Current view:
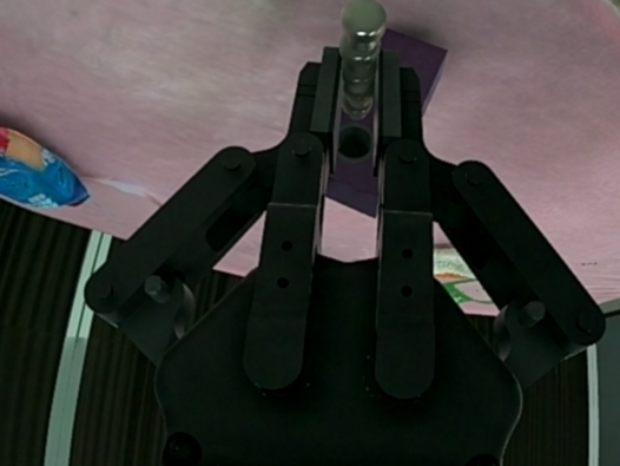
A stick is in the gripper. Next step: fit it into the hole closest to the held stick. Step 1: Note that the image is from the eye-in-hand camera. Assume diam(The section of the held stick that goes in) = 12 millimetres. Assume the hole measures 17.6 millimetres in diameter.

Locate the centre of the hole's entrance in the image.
[353, 142]
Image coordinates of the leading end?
[356, 111]
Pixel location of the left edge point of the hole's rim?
[335, 141]
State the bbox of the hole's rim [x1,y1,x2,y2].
[335, 126, 372, 158]
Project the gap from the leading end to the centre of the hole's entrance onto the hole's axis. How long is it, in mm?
35 mm
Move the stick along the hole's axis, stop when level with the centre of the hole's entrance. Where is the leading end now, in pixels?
[354, 151]
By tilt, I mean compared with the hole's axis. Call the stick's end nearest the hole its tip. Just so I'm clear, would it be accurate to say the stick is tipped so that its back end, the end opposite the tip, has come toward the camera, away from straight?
Yes
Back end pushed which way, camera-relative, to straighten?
Away from the camera.
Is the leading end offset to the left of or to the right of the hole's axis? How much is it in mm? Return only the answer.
1 mm right
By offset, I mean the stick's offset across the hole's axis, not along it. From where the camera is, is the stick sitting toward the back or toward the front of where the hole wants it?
front
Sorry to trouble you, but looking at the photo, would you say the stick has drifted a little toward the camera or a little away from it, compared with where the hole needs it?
toward
